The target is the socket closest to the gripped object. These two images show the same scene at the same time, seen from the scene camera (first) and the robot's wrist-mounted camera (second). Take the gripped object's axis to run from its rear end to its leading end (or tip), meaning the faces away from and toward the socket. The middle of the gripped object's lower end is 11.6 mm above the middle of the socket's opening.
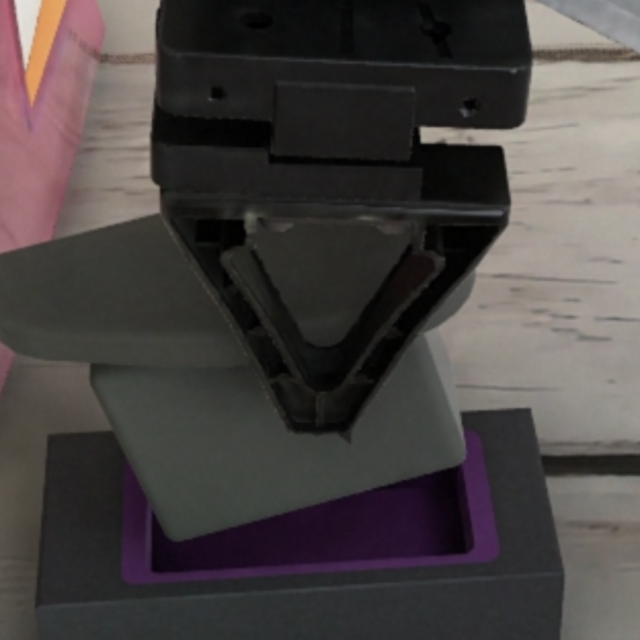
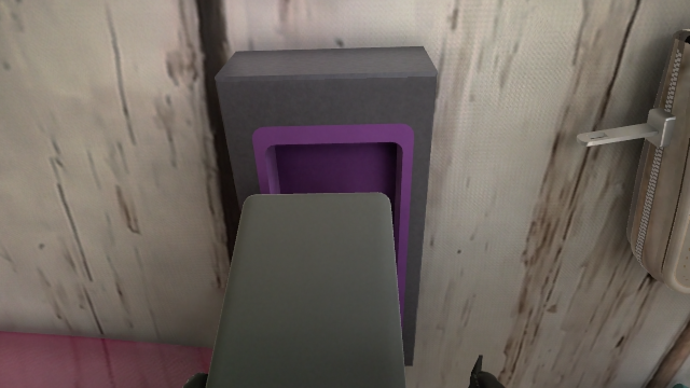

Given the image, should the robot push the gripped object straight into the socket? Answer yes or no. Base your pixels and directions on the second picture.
No. Swing the gripped object's rear end 16.3° nearer to the camera, pivoting on its leading end. Shift the gripped object 3.5 mm to the right and 1.7 mm further from the camera. Then slide it straight in.

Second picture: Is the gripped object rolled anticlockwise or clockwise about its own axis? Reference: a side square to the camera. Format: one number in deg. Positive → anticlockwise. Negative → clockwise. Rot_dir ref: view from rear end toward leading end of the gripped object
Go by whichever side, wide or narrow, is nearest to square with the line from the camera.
+4.8
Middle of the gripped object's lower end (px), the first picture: (315, 455)
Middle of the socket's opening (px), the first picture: (308, 503)
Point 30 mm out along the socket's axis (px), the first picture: (305, 405)
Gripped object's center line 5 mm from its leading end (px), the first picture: (308, 440)
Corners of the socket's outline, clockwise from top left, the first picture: (147, 455), (457, 438), (476, 553), (145, 574)
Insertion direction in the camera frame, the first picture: [-0.04, 0.81, 0.58]
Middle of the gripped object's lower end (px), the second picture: (325, 267)
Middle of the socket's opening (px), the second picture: (338, 247)
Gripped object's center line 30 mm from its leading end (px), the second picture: (321, 371)
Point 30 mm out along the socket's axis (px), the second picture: (335, 320)
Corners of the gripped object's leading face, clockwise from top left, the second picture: (244, 190), (388, 188), (379, 319), (283, 320)
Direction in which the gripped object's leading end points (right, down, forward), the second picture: [0.00, -0.75, 0.66]
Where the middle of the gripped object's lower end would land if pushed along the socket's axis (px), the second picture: (327, 243)
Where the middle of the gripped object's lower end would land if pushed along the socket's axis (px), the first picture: (315, 492)
